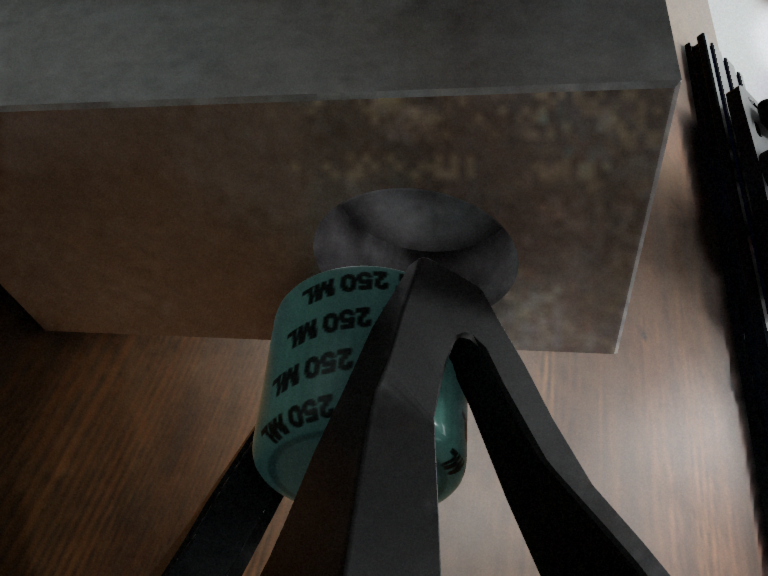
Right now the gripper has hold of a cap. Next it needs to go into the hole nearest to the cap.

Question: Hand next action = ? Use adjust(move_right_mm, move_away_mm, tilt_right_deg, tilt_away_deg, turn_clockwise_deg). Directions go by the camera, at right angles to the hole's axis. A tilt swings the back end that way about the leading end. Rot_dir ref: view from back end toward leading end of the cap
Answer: adjust(5.3, -12.0, -4, 7, 0)
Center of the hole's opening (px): (414, 262)
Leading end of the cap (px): (371, 328)
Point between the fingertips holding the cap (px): (381, 342)
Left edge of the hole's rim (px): (313, 245)
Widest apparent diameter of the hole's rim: 206 px
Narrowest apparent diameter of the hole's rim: 131 px
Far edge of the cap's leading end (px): (364, 382)
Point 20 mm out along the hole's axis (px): (398, 366)
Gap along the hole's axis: 0.0064 m
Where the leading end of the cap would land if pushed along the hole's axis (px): (377, 298)
